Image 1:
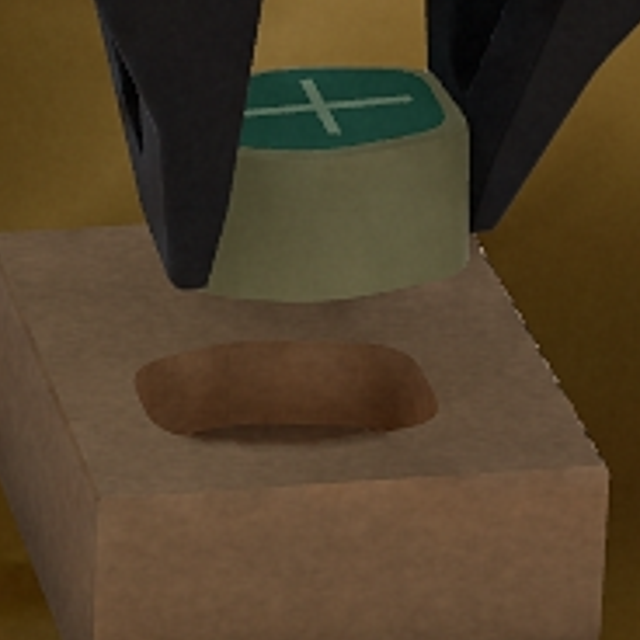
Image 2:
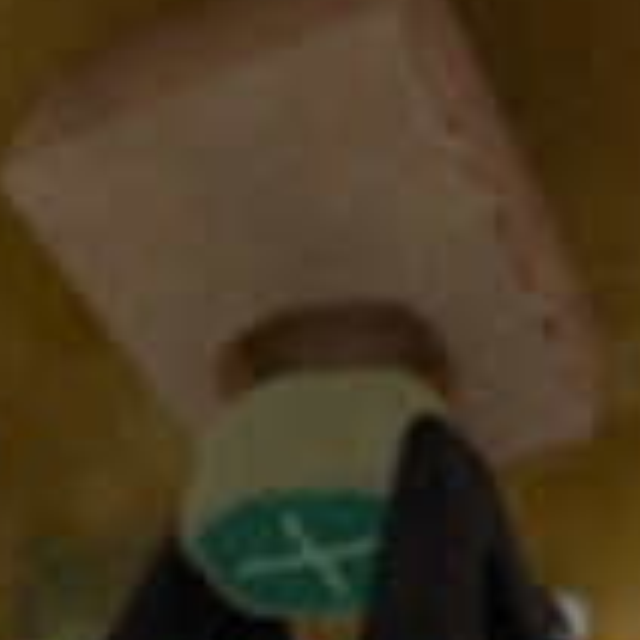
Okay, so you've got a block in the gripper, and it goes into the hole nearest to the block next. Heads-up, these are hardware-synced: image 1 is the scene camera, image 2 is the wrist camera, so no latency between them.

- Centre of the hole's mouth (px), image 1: [284, 391]
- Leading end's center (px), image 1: [316, 250]
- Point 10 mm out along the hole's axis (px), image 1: [288, 304]
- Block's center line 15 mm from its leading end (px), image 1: [316, 117]
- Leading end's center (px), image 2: [335, 449]
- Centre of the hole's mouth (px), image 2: [332, 380]
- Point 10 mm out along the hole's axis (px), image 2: [323, 435]
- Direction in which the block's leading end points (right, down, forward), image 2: [0.14, -0.69, 0.71]
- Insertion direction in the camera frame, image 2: [0.11, -0.69, 0.72]
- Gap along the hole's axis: 15.1 mm
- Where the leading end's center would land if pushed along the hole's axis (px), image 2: [348, 363]
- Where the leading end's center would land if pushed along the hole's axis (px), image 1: [311, 381]
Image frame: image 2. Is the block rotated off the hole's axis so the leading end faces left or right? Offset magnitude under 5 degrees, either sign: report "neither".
neither
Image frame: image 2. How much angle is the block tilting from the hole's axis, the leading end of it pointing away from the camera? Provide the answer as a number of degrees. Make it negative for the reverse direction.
-1
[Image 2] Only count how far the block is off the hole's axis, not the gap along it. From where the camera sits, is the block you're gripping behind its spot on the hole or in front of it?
In front
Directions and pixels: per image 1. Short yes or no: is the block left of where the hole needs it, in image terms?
No
